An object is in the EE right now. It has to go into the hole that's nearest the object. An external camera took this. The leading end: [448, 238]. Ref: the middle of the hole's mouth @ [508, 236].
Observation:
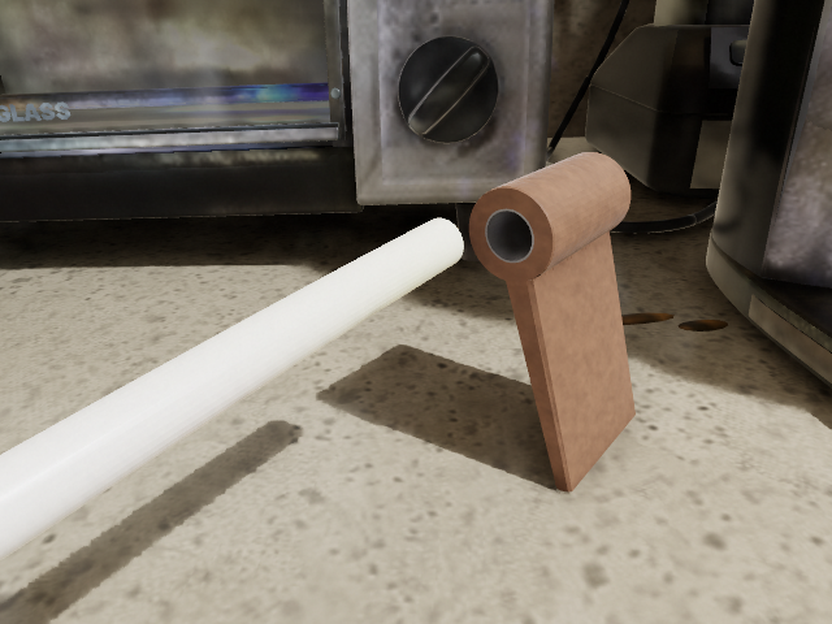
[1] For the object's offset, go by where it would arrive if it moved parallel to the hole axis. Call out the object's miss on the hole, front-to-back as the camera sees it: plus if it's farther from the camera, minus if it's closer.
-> +3.9 mm
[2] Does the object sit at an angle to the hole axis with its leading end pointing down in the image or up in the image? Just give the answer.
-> up
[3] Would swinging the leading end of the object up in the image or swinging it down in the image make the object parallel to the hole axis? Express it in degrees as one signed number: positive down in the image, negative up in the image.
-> 3
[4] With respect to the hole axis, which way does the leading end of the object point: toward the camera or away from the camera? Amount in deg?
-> 3° toward
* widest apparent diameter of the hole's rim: 52 px
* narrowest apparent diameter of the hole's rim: 43 px
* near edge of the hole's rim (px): [529, 226]
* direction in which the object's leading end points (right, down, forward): [0.64, -0.42, 0.65]
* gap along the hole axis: 13.9 mm
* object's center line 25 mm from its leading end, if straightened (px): [365, 277]
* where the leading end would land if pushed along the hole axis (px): [485, 221]
